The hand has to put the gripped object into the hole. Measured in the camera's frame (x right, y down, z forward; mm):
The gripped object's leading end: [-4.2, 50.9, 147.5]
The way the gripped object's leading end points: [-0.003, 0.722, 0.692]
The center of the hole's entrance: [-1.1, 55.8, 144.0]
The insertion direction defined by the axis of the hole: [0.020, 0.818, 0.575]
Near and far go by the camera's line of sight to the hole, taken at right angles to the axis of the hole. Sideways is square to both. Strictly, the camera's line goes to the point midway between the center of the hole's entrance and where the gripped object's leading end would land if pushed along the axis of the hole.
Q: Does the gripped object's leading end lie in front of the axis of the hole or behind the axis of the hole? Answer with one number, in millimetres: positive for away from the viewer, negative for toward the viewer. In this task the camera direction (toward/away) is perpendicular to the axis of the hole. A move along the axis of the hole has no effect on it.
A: 5.8
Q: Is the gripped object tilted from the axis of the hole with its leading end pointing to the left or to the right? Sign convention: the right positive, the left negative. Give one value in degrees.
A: -0.8
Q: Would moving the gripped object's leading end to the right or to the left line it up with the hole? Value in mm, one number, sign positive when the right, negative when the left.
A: 2.7
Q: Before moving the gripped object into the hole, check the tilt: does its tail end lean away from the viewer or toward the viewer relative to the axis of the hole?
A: Toward
